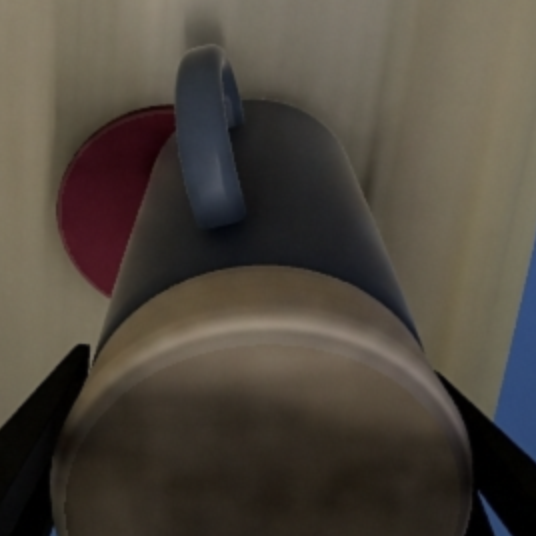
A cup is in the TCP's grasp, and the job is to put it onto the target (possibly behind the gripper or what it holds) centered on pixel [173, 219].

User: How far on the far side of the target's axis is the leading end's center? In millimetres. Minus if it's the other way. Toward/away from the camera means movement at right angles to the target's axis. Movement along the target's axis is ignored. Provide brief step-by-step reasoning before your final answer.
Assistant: Leading end at (252, 195), target at (173, 219)
Gap along the axis ≈ 1.8 mm
Pushed straight on, it lands at (252, 192)
Its miss has a component of 32.5 px closer to the camera
Scale that way ≈ 2.28 px/mm
Offset = 32.5 / 2.28 = 14.3 mm
=> -14.3

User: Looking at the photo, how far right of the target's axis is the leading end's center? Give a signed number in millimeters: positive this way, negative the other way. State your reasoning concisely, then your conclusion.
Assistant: Leading end at (252, 195), target at (173, 219)
Gap along the axis ≈ 1.8 mm
Pushed straight on, it lands at (252, 192)
Its miss has a component of 75.5 px right
Scale that way ≈ 2.53 px/mm
Offset = 75.5 / 2.53 = 29.8 mm
=> +29.8

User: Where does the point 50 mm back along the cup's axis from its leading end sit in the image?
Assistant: (256, 289)

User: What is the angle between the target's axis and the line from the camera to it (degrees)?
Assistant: 34 degrees

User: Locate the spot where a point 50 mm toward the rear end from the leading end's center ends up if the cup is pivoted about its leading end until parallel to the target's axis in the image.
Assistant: (256, 289)
